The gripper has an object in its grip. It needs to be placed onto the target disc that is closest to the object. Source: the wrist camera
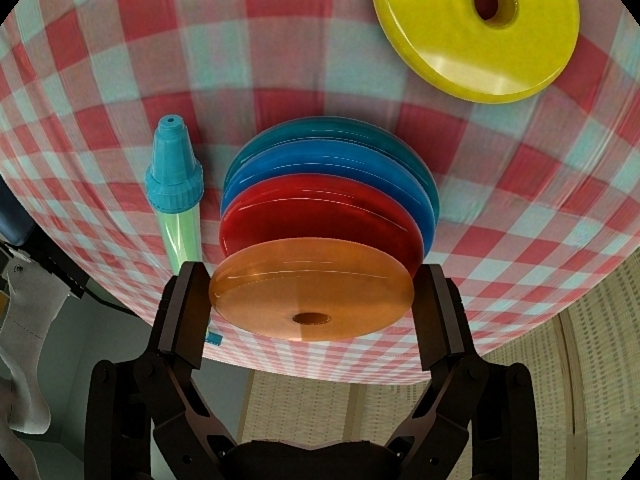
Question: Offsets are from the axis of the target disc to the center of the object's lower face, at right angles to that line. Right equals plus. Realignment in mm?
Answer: 1.1 mm
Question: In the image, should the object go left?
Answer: No
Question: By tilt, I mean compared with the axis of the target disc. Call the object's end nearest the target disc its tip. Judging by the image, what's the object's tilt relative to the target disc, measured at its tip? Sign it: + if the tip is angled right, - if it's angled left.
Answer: -8°
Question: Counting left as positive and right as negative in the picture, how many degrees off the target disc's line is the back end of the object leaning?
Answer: -8°
